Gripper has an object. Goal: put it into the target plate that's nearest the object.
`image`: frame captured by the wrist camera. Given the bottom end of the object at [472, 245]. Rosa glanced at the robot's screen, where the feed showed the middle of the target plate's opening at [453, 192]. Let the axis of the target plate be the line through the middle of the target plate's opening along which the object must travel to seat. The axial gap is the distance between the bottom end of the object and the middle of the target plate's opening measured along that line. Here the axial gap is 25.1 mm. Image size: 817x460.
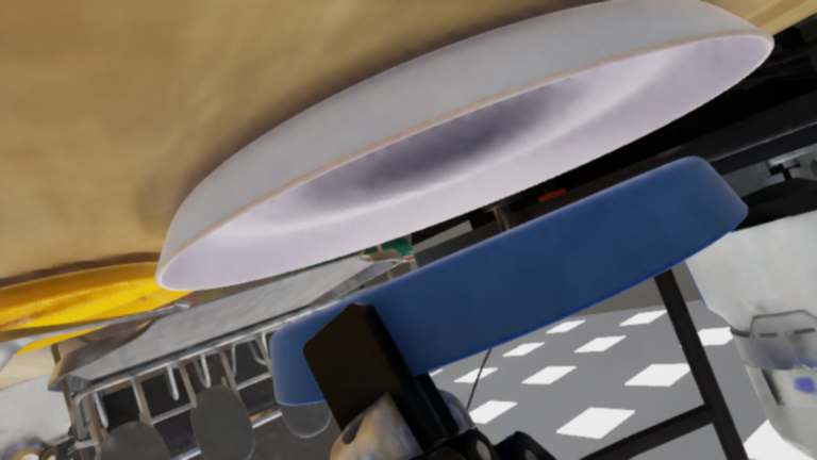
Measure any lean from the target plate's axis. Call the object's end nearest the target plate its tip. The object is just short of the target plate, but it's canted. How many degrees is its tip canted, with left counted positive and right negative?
+3°
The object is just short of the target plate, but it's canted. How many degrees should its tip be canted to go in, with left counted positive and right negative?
-3°
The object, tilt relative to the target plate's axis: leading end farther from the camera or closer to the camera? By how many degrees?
closer, 1°
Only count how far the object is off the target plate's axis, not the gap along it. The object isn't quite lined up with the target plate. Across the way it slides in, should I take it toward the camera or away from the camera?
away
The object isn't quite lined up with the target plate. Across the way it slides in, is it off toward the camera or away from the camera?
toward
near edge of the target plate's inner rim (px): [428, 127]
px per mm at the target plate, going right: 2.3
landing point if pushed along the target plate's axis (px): [451, 188]
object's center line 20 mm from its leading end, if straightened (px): [489, 292]
